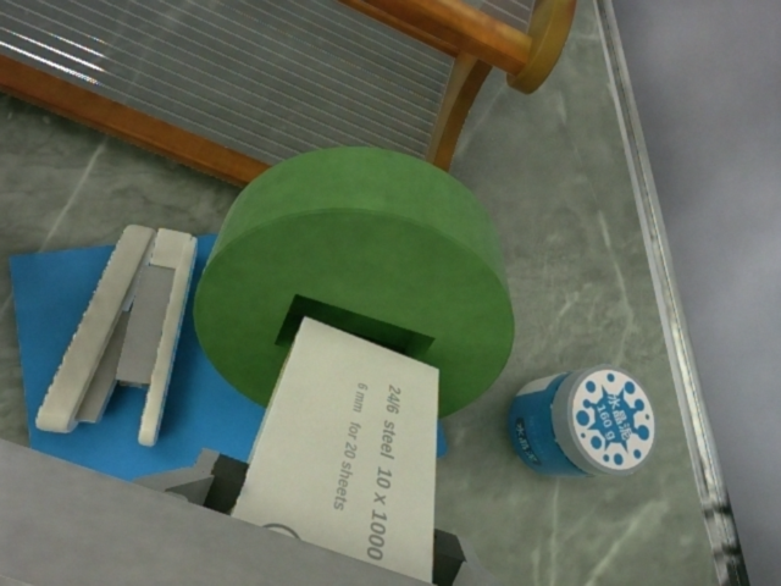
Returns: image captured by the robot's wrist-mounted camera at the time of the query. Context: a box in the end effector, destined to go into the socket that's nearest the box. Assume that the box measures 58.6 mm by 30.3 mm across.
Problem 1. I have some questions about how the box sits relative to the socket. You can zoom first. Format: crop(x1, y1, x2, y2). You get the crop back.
crop(100, 146, 540, 586)
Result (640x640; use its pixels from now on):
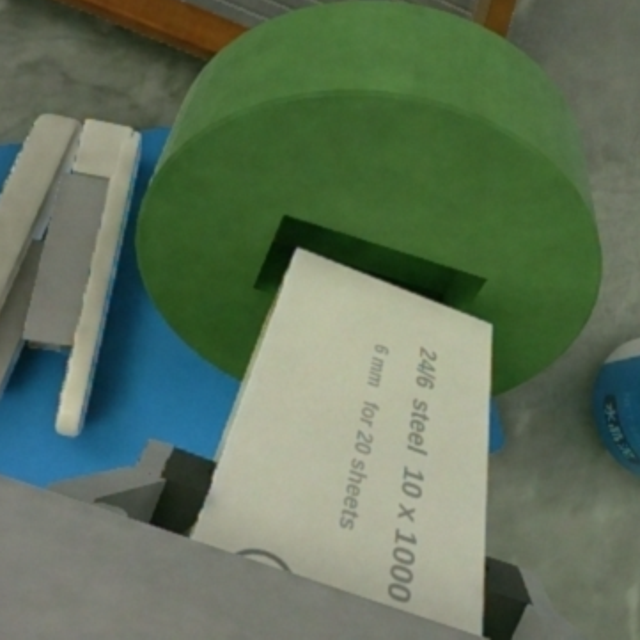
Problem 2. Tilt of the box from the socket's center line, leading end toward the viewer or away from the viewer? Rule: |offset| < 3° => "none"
away
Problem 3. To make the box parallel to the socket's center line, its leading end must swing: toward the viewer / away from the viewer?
toward
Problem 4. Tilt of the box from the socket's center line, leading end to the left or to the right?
right
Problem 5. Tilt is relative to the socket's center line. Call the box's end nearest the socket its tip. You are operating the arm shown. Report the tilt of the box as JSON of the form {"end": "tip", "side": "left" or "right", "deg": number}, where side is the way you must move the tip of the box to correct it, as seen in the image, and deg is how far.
{"end": "tip", "side": "left", "deg": 4.2}
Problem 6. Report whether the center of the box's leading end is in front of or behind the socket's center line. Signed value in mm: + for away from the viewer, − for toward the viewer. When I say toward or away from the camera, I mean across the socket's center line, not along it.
7.4
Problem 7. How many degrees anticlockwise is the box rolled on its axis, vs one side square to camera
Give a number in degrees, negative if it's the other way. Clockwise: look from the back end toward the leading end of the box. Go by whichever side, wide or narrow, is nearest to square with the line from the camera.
-12.8
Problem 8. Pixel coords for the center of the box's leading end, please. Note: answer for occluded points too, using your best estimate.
[376, 323]
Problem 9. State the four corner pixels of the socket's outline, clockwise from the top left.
[283, 214], [487, 279], [443, 344], [252, 288]
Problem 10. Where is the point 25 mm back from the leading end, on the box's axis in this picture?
[364, 386]
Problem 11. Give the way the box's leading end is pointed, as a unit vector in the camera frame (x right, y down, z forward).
[0.09, -0.54, 0.83]
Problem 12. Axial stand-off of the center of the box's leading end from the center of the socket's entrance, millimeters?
8.0 mm
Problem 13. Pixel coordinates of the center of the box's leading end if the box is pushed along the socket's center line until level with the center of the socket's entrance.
[378, 302]
